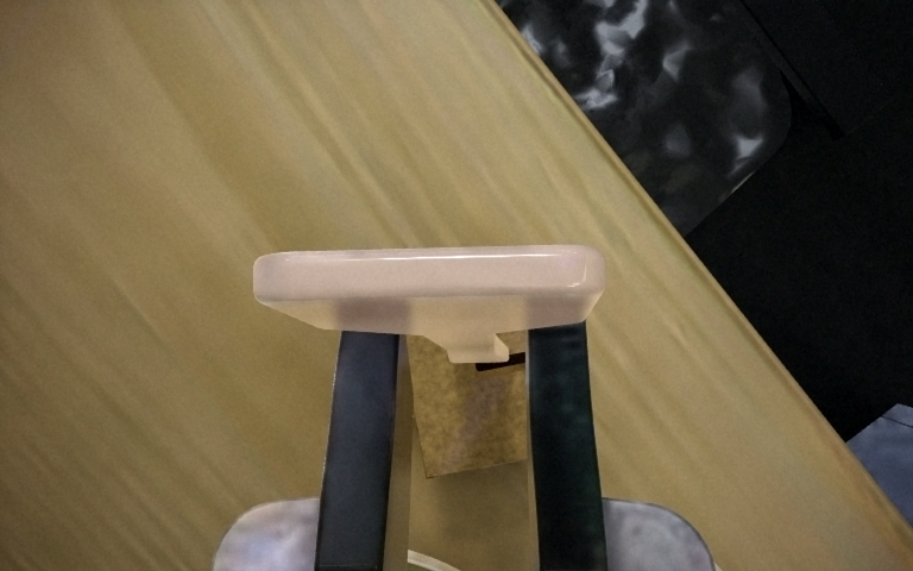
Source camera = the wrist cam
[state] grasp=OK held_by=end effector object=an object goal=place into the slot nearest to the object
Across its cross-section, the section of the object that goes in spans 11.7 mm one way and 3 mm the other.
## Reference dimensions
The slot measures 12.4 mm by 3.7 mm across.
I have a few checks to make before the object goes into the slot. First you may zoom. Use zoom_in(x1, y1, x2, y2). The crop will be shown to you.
zoom_in(380, 220, 600, 440)
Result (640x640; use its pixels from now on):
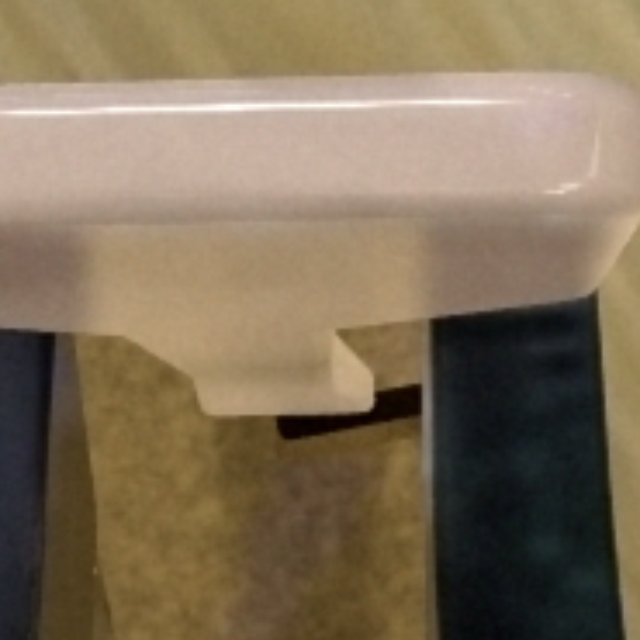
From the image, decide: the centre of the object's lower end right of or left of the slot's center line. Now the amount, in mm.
Left, 5 mm
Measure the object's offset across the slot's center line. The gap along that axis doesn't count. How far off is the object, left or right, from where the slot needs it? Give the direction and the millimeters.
5 mm left
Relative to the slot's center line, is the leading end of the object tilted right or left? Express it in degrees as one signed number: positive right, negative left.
+1
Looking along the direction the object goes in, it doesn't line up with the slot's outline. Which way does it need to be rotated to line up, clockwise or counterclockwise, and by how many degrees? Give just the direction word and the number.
counterclockwise 10
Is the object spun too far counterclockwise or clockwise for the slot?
Clockwise
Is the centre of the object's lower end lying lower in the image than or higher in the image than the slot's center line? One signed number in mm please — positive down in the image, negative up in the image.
-2
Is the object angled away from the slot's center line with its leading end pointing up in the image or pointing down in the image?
Down
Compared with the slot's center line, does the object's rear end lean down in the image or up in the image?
Up
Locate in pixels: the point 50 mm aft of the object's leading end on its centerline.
[266, 360]
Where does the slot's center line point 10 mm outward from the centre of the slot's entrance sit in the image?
[363, 434]
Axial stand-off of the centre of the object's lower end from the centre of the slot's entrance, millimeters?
Can't tell exactly when looking along the axis: roughly 0 to 16 mm. A side view would help.
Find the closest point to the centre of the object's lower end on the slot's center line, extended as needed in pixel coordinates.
[361, 426]
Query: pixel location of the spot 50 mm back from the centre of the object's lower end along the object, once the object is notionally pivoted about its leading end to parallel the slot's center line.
[281, 463]
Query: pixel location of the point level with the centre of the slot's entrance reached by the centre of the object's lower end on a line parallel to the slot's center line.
[287, 388]
